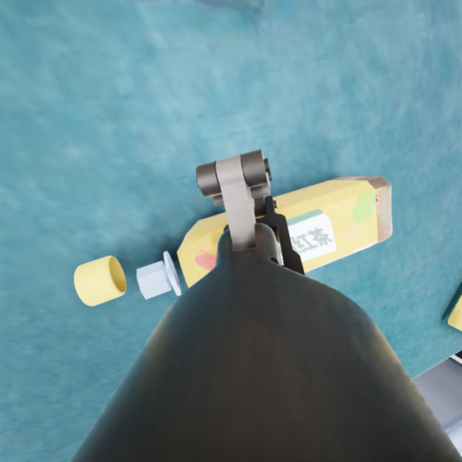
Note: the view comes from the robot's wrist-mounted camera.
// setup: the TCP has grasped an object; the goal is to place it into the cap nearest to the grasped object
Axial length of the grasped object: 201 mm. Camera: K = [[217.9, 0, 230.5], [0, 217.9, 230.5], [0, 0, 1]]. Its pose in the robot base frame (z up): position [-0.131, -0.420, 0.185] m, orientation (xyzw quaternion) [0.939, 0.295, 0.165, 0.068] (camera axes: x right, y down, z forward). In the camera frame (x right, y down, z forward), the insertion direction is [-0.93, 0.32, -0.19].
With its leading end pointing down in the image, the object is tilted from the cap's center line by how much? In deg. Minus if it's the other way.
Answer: -1
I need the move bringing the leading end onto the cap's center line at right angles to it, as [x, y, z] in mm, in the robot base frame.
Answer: [-10.0, 7.8, 0.0]
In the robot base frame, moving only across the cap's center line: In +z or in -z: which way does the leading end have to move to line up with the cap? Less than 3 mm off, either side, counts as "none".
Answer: none
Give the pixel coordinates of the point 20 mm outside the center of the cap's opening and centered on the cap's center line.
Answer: (146, 264)
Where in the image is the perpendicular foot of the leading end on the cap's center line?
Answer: (135, 268)
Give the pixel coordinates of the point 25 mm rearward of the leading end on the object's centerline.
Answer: (176, 271)
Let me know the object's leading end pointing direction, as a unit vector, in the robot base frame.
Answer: [-0.63, -0.78, 0.01]
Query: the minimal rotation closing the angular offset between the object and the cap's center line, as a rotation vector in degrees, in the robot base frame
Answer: [0, 0, 1]
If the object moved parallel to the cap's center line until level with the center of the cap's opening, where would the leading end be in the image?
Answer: (125, 290)
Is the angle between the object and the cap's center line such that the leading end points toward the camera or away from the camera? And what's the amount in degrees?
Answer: 1 deg toward
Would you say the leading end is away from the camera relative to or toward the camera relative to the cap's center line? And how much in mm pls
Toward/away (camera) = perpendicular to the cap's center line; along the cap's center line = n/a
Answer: 4.5 mm away
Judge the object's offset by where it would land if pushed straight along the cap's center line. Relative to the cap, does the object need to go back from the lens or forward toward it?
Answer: Forward toward the lens, 4.5 mm.
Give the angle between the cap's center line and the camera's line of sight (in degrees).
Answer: 72
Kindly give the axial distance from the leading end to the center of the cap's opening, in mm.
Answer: 12.1
